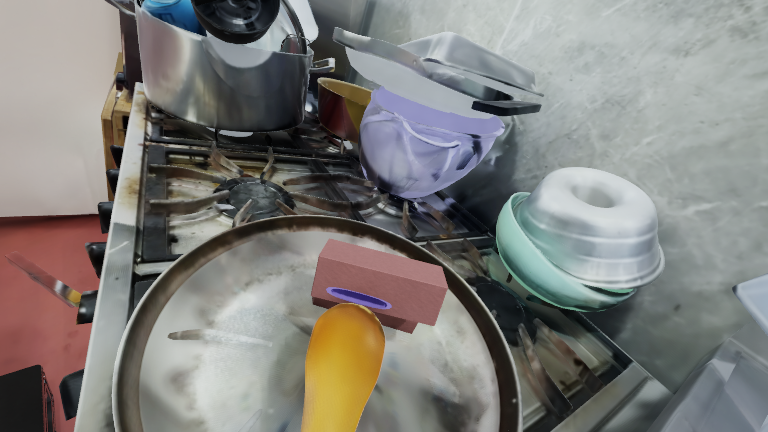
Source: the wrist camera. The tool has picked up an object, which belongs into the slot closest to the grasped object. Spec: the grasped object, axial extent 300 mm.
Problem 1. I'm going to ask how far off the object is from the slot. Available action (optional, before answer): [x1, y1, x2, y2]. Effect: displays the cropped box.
[290, 242, 480, 432]
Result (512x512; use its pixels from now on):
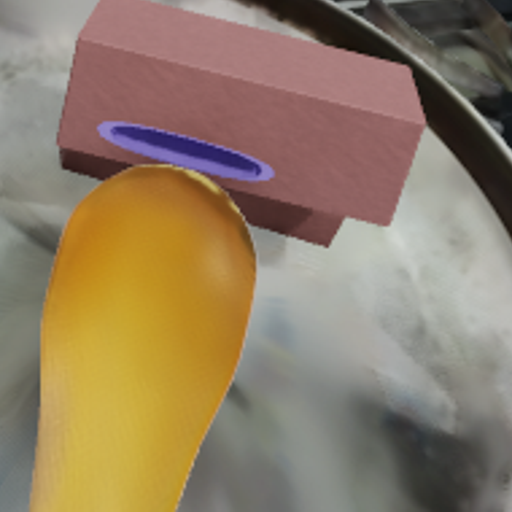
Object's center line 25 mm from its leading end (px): (165, 236)
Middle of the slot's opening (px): (185, 152)
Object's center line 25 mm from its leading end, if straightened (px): (166, 231)
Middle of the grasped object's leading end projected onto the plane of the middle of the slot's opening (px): (182, 163)
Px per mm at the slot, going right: 3.7
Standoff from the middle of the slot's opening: 4 mm
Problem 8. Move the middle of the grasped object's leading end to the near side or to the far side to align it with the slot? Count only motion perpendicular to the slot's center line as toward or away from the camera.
Near side
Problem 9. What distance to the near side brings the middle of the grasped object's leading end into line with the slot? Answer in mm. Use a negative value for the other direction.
4
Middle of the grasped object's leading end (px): (180, 171)
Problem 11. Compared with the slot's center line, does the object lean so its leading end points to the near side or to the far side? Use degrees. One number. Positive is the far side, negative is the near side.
-4
